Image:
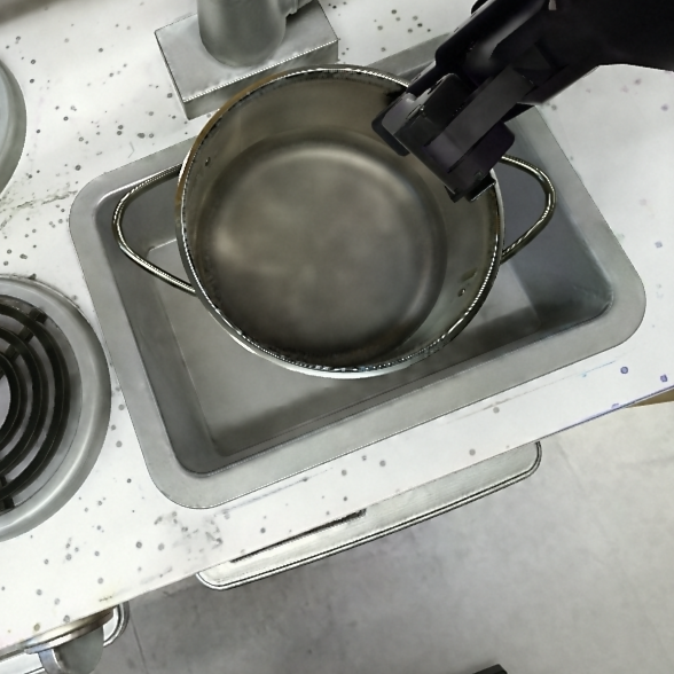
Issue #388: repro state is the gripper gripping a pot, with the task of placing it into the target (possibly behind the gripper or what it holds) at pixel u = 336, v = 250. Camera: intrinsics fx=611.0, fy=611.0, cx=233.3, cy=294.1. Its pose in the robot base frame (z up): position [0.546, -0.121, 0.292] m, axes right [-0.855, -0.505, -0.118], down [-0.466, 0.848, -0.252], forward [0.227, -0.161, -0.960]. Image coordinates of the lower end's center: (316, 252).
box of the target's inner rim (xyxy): [87, 45, 625, 484]
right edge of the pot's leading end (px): (422, 264)
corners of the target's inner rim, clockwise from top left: (87, 202), (469, 45), (625, 306), (183, 484)
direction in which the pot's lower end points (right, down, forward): [-0.01, 0.19, 0.98]
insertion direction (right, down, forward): [0.12, 0.25, 0.96]
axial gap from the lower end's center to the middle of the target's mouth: 14 mm
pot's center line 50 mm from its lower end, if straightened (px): (317, 214)
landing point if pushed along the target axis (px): (316, 261)
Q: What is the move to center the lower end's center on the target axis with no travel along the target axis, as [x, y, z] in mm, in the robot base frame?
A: [-6.2, -9.8, 0.0]
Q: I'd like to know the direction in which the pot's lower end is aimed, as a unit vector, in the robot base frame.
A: [0.15, 0.01, -0.99]
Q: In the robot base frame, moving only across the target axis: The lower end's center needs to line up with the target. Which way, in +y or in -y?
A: -y
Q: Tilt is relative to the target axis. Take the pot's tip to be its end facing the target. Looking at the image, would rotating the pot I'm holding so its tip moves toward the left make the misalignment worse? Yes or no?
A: Yes
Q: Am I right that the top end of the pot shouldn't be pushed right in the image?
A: Yes
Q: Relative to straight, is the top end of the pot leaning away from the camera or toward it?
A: It leans 2.8 degrees toward the camera.
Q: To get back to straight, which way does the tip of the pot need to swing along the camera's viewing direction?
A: Toward the camera
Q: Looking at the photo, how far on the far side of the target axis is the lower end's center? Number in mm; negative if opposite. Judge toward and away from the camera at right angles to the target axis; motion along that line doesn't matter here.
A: -7
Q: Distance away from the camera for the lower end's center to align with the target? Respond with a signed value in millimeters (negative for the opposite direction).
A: 7
